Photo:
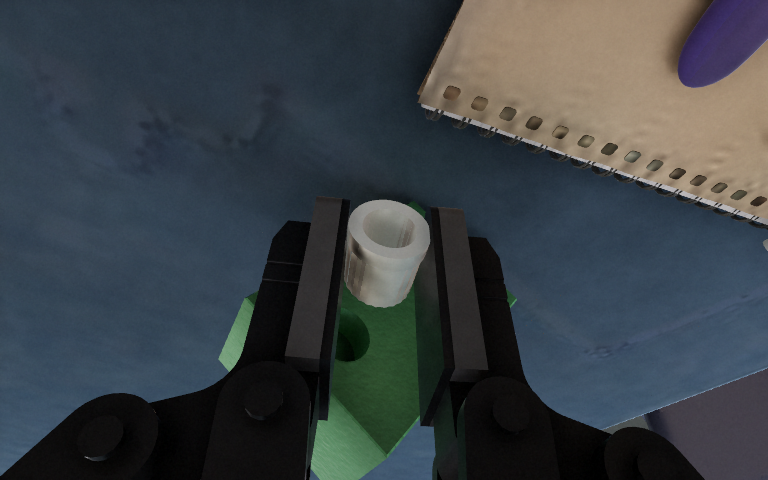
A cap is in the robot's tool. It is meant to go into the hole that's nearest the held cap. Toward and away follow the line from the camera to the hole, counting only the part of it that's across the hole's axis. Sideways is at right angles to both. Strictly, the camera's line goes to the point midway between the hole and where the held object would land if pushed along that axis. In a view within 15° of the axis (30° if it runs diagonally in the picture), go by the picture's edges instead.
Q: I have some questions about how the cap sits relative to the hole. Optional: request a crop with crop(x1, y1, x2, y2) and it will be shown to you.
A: crop(240, 170, 500, 430)
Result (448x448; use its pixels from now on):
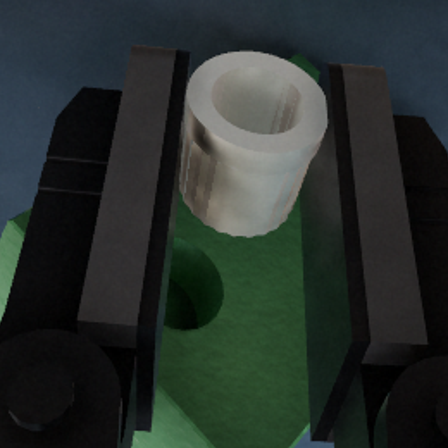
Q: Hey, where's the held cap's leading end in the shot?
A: (235, 198)
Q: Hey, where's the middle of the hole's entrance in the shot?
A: (175, 281)
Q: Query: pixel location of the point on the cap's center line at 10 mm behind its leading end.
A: (248, 146)
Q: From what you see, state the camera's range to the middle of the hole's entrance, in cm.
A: 12.9 cm
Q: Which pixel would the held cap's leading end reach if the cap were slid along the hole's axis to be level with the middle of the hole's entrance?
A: (156, 304)
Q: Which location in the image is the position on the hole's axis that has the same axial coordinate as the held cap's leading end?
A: (254, 175)
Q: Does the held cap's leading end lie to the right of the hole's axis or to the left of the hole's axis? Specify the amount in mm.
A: 0.2 mm left
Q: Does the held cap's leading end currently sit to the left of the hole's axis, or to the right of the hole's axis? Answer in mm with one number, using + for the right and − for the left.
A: -0.2
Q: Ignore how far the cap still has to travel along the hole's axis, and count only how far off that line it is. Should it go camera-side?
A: No.
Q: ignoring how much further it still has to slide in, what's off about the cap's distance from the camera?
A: it's too close
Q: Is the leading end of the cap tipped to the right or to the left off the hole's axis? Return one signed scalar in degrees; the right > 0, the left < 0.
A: 14
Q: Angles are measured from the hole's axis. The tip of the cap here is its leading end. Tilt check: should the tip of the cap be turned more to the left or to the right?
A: left
